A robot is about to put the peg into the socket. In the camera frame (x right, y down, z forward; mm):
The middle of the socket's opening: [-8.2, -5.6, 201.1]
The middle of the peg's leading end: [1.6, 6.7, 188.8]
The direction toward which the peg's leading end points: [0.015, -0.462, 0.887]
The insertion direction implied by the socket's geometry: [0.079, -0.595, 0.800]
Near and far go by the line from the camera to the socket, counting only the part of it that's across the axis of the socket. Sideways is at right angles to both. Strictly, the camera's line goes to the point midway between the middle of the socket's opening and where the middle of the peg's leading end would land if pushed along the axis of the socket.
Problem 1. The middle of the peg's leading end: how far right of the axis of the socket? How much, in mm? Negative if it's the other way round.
11
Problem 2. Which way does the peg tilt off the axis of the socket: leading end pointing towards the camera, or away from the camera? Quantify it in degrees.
10° away
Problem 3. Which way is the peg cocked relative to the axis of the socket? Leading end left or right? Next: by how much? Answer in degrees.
2° left
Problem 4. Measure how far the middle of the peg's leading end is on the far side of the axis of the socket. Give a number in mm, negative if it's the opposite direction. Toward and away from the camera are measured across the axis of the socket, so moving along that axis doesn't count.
1
